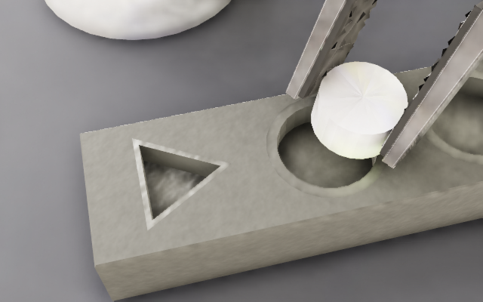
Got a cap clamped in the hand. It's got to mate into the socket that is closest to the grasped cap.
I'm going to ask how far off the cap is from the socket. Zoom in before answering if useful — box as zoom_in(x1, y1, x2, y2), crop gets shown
zoom_in(230, 30, 460, 260)
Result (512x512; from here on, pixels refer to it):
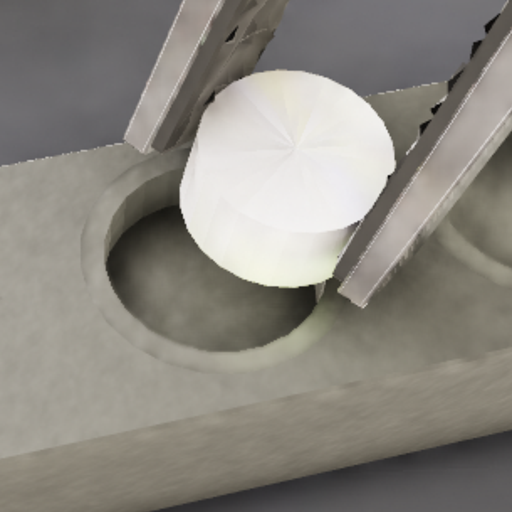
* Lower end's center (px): (272, 211)
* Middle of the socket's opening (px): (215, 254)
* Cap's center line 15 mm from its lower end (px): (294, 154)
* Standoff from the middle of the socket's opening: 2 mm
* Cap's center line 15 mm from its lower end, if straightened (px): (288, 150)
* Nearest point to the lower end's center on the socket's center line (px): (217, 246)
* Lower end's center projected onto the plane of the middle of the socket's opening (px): (270, 219)

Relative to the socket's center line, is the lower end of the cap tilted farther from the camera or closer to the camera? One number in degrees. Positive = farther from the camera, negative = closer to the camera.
+1

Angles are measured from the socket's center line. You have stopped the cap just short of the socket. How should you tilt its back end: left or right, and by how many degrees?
Left, 3°

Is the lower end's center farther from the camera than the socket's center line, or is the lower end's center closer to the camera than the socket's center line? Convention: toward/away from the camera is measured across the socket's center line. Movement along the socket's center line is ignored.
Farther
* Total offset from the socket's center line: 11 mm
